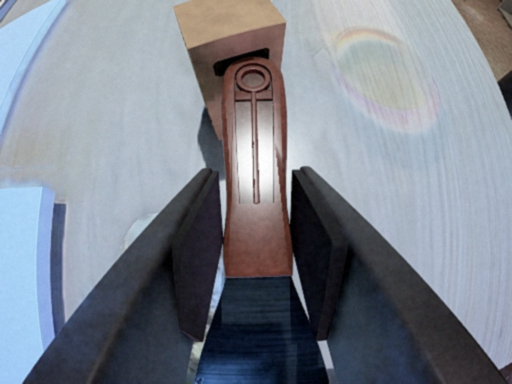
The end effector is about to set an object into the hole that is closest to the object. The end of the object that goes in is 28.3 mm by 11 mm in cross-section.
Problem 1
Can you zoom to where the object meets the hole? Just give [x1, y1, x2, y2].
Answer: [190, 0, 500, 310]
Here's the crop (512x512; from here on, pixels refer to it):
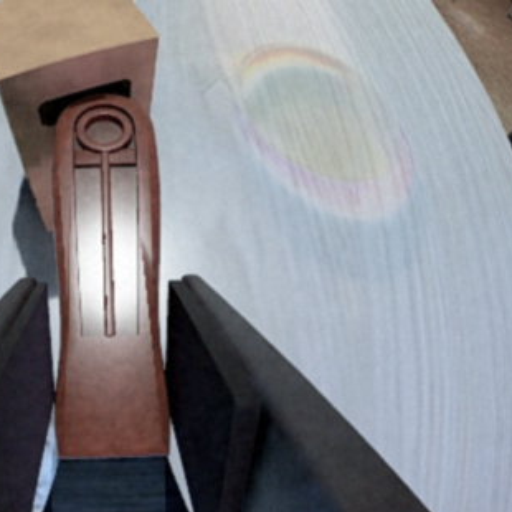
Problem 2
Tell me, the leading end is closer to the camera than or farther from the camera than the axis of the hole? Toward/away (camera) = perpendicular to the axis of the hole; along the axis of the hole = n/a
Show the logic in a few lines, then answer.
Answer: Leading end at (103, 102), hole at (86, 102)
Gap along the axis ≈ 1.6 mm
Pushed straight in, it lands at (101, 98)
Its miss has a component of 3.2 px farther from the camera
Scale that way ≈ 2.07 px/mm
Offset = 3.2 / 2.07 = 1.5 mm
So: farther
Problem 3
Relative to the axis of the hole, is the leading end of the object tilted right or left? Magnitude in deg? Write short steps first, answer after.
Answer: Leading end at (103, 102)
50 mm back along its center line: (107, 252)
If it were straight, that would be at (173, 241)
The difference has a component of 64.1 px left
At about 3.98 px/mm, that's 64.1 / 3.98 = 16.1 mm
Its tail end leans asin(16.1 / 50) = 19° that way, so its leading end points right
So: right, 19°
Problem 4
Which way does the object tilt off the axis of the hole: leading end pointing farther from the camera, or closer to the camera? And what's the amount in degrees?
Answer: farther, 6°
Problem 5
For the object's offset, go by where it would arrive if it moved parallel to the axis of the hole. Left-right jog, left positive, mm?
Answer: 4.7 mm
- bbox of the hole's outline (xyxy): [36, 77, 131, 129]
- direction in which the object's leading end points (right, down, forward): [-0.02, -0.97, 0.23]
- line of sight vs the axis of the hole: 50°
